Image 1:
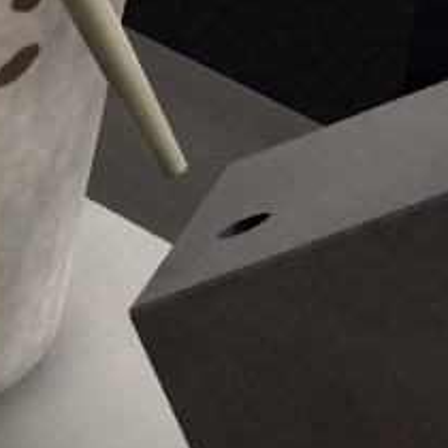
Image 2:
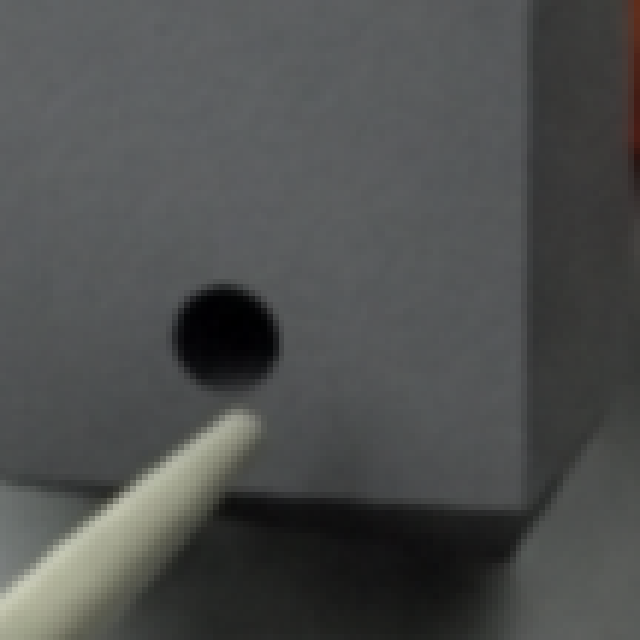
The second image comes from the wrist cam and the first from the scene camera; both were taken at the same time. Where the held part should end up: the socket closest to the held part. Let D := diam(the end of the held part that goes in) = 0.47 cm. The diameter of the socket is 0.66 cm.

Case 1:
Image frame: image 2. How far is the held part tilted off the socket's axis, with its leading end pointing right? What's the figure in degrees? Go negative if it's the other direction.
5
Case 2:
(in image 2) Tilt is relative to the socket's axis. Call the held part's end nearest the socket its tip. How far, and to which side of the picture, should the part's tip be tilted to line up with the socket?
5° to the left
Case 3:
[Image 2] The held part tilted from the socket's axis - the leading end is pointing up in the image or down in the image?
Up
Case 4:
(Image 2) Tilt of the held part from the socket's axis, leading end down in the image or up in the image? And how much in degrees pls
Up, 5°
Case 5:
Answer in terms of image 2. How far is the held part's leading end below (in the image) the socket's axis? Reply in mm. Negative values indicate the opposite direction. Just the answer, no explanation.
3.3
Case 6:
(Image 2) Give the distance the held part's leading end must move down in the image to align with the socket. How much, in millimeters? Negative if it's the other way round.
-3.3
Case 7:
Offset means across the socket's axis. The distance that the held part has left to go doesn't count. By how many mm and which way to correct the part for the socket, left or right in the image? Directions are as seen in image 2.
3.5 mm left
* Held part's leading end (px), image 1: (177, 175)
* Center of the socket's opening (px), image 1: (243, 226)
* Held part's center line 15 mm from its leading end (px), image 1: (113, 52)
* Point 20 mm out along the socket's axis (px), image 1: (169, 61)
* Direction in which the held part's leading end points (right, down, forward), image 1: [0.46, 0.89, 0.03]
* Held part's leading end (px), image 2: (245, 432)
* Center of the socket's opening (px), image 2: (225, 339)
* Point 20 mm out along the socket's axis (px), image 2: (133, 417)
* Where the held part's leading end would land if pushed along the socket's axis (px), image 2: (280, 398)
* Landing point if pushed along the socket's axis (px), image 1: (209, 245)
